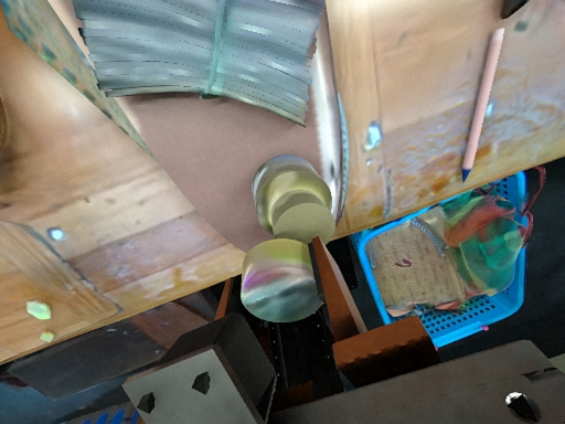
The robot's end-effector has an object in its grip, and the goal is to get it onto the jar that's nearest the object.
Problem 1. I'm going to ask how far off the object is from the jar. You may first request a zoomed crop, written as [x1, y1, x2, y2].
[200, 160, 370, 330]
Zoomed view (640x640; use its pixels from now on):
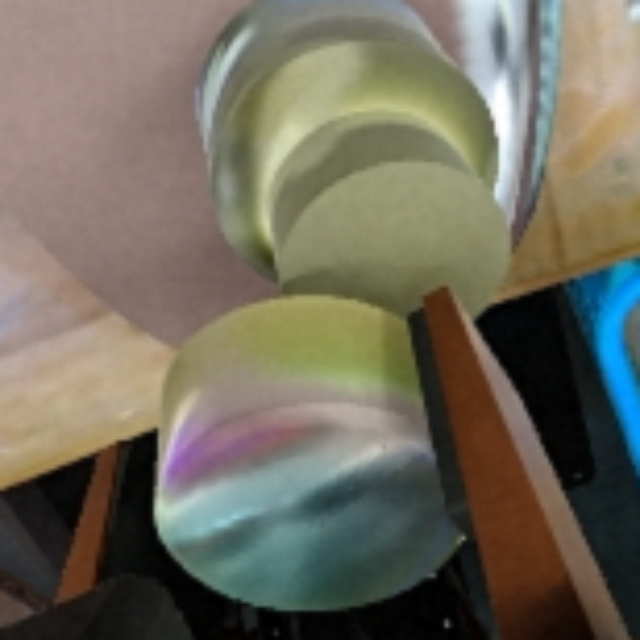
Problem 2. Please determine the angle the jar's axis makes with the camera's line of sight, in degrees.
34.6 degrees
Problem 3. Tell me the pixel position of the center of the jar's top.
(396,264)
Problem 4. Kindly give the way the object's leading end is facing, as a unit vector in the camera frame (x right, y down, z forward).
[-0.08, -0.56, 0.82]
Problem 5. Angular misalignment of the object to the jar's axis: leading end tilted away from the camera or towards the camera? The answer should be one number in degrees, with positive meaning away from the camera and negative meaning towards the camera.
-5.8
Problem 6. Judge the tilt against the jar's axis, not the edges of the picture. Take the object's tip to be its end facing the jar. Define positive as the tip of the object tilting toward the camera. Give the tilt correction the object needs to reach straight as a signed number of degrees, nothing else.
-5.8
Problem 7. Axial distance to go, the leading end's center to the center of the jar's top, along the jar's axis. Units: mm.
8.1 mm
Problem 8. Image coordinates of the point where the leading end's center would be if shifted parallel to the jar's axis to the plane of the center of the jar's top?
(301,375)
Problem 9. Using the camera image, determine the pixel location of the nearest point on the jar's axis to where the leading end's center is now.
(408,291)
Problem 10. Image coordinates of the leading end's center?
(307,406)
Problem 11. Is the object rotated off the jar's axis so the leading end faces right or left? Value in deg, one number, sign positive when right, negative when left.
5.7
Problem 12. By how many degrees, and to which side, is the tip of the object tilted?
5.7° to the right
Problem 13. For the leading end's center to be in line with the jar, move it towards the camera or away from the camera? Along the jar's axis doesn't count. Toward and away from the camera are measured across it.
towards
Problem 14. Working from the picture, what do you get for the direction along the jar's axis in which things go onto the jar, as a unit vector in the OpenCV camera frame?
[-0.15, -0.45, 0.88]
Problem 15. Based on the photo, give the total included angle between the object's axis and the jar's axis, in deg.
8.1 degrees
